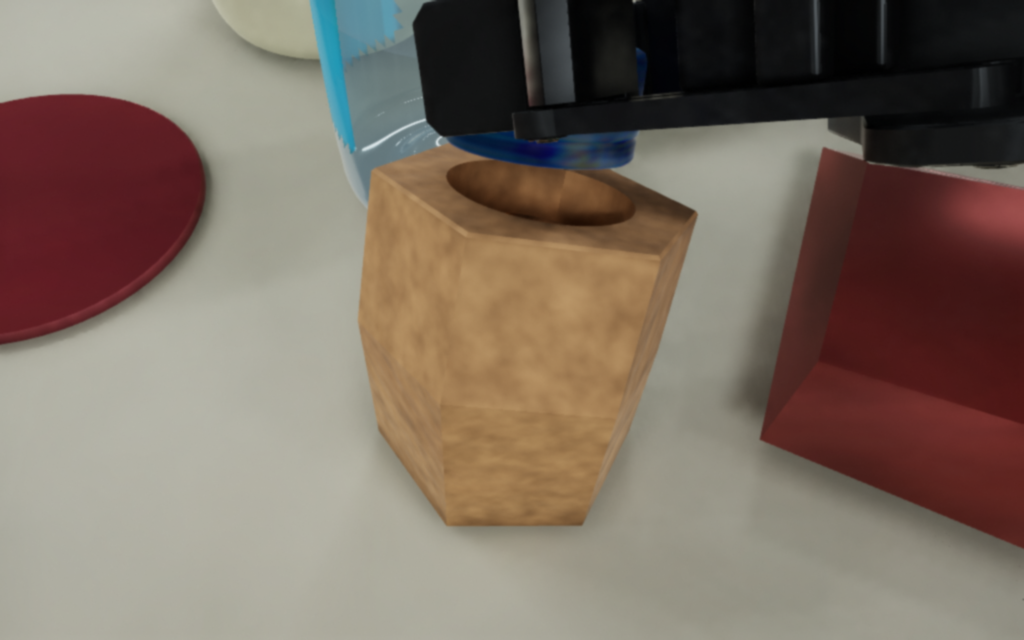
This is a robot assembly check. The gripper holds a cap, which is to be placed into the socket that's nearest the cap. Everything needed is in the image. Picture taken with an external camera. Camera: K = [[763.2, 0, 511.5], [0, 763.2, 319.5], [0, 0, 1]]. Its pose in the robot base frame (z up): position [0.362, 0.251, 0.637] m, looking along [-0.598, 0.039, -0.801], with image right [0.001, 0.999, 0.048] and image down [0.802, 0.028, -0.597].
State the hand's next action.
Swing the cap's back end 4 degrees to the right and 3 degrees nearer to the camera, pivoting on its leading end. Move the cap 1.8 mm to the right and 0.5 mm nearer to the camera. Then slide it straight in.

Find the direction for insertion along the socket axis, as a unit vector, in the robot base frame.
[0.44, -0.13, -0.89]

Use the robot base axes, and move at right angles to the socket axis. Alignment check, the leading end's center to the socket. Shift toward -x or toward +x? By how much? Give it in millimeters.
+x, 0.8 mm

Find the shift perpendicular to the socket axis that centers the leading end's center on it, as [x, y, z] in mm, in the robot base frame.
[0.8, 1.7, 0.1]

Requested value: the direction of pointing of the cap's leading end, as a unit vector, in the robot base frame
[0.49, -0.07, -0.87]
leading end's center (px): [538, 147]
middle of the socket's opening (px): [541, 190]
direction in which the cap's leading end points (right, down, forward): [-0.11, 0.91, 0.40]
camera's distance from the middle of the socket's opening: 13.1 cm

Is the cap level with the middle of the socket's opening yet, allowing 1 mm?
no
